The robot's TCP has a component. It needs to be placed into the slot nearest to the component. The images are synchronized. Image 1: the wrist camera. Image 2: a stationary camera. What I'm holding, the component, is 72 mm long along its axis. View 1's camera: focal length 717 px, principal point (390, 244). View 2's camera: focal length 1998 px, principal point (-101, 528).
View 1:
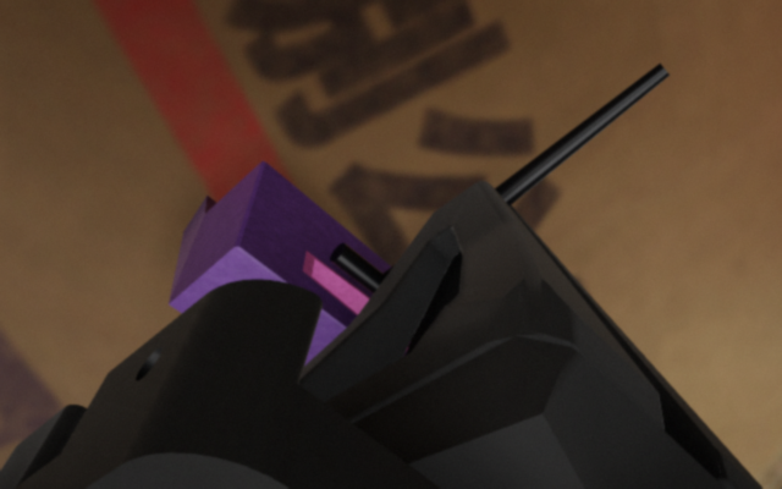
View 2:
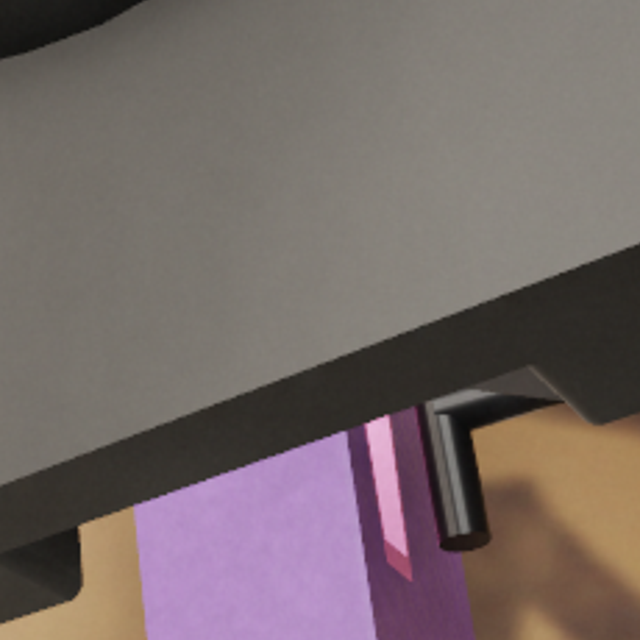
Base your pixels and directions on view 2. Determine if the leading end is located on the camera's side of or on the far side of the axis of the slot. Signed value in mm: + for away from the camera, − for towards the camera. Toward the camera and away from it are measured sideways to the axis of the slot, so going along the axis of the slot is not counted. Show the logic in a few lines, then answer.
View 2: leading end at (415, 413), slot at (374, 405)
View 1: leading end at (377, 295), slot at (363, 306)
Let g be the gap along the axis, d the offset away from view 2's camera, and s the offset downward in view 2
s ≈ 1.7 mm
In view 2 it looks 3.4 mm out along the axis: 0.97 g + 0.26 d = 3.4
In view 1 it looks -0.1 mm across the axis (down is positive): -0.83 d + 0.56 s = -0.1
Solving: g = 3.2 mm, d = 1.3 mm
So: 1.3
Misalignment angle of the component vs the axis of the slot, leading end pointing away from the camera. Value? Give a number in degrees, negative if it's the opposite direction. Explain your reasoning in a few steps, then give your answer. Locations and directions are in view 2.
Leading end at (415, 413)
10 mm back along its center line: (520, 383)
If it were straight, that would be at (519, 383)
The difference has a component of 0.9 px away from the camera
At about 2.21 px/mm, that's 0.9 / 2.21 = 0.4 mm
Its tail end leans asin(0.4 / 10) = 2° that way, so its leading end points towards the camera
So: -2
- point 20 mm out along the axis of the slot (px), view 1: (432, 256)
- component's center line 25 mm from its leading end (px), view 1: (463, 227)
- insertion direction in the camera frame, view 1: [-0.72, 0.55, 0.42]
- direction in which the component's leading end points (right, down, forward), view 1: [-0.71, 0.58, 0.39]
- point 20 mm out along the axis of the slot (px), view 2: (585, 345)
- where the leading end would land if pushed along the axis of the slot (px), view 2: (383, 422)
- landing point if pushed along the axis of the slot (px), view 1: (367, 303)
